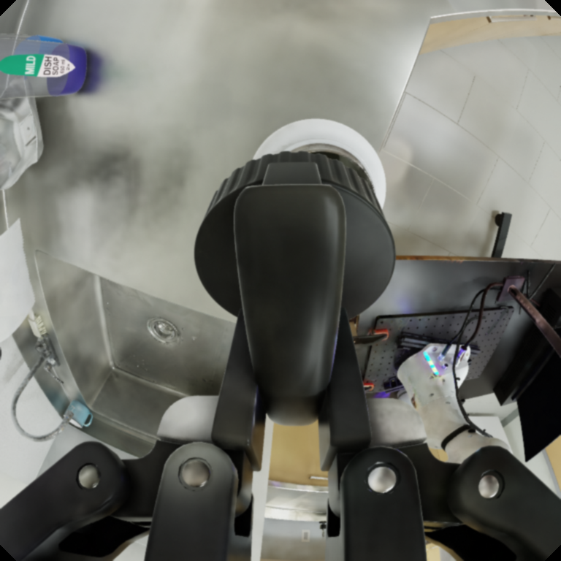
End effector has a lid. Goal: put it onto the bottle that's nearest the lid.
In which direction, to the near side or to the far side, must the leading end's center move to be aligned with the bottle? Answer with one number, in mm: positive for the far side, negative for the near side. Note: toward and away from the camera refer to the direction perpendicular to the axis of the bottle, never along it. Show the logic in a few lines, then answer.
Leading end at (294, 235), bottle at (321, 204)
Gap along the axis ≈ 35.3 mm
Pushed straight on, it lands at (296, 209)
Its miss has a component of 2.1 px to the far side
Scale that way ≈ 1.87 px/mm
Offset = 2.1 / 1.87 = 1.1 mm
Answer: -1.1
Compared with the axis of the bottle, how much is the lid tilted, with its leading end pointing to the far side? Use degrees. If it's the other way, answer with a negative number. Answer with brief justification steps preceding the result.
Leading end at (294, 235)
50 mm back along its center line: (292, 350)
If it were straight, that would be at (290, 321)
The difference has a component of 33.1 px to the far side
At about 2.97 px/mm, that's 33.1 / 2.97 = 11.1 mm
Its back end leans asin(11.1 / 50) = 13° that way, so its leading end points to the near side
Answer: -13
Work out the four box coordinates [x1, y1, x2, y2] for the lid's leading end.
[208, 150, 382, 295]
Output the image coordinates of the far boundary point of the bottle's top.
(326, 255)
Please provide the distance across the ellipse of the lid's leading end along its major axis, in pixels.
175
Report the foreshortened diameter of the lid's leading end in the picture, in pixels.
145
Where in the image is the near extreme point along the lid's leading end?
(279, 150)
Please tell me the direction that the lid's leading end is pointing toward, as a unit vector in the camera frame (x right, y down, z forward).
[0.05, -0.71, 0.71]
